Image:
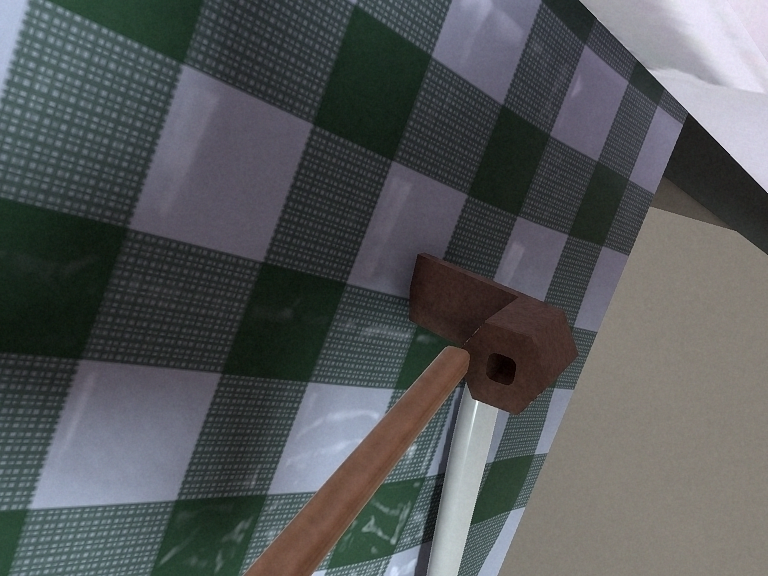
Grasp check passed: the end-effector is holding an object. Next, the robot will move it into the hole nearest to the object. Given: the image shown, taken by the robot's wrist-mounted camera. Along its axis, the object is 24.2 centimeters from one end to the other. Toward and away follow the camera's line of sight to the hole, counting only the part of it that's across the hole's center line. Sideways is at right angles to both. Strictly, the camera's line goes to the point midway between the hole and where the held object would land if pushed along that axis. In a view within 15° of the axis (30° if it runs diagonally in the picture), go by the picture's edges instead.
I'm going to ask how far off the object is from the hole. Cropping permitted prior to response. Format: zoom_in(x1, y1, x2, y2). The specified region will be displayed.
zoom_in(350, 250, 540, 440)
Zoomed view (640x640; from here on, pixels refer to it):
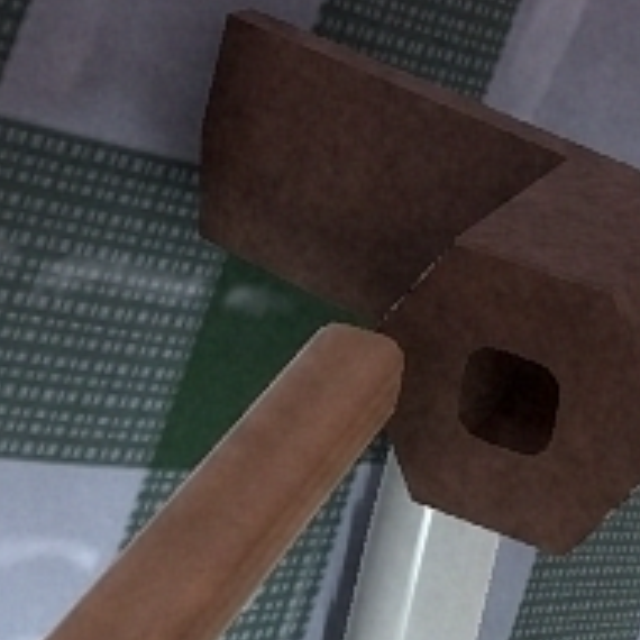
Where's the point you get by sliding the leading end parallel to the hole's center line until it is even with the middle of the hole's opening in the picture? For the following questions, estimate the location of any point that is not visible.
(398, 337)
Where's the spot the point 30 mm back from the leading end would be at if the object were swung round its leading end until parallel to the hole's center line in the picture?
(120, 544)
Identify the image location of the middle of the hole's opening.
(508, 401)
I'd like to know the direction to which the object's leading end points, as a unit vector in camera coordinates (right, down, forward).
[0.39, -0.30, 0.87]
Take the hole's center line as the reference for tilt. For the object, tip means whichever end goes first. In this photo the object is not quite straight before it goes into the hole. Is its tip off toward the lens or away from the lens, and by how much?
Away from the lens, 5°
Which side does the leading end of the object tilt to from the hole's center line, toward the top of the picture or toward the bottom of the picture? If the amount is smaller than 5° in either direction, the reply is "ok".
Up
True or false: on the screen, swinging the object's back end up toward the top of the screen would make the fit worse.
False
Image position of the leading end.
(361, 364)
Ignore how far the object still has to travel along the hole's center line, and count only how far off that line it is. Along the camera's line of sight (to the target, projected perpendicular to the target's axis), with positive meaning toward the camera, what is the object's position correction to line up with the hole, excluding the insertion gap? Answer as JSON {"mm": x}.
{"mm": 3.5}
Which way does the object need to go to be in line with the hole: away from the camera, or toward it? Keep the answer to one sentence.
It needs to go toward the camera.
